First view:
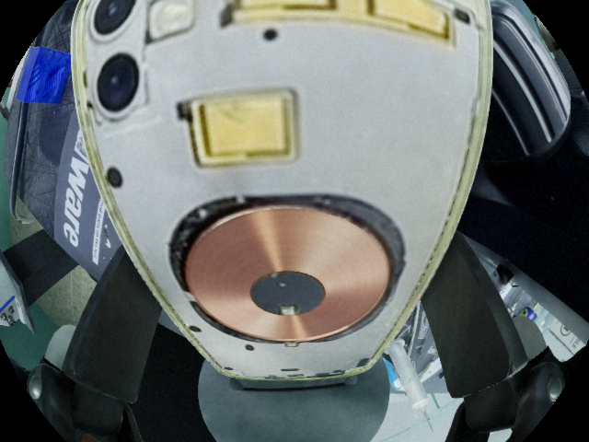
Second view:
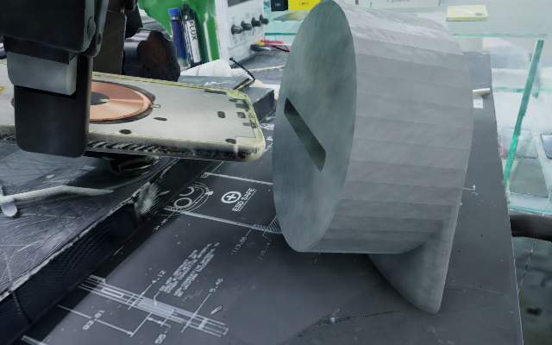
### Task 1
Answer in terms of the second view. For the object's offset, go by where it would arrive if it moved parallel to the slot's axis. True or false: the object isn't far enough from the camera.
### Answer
False
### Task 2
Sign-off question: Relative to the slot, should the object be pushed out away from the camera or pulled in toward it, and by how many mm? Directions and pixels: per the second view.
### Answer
In toward the camera, 2 mm
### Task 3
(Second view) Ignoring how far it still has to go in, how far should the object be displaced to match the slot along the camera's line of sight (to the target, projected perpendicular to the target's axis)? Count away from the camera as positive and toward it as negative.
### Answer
-2 mm
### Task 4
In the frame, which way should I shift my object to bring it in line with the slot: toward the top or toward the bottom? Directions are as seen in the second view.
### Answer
bottom
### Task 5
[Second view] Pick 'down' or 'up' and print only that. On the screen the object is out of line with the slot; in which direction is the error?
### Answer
up
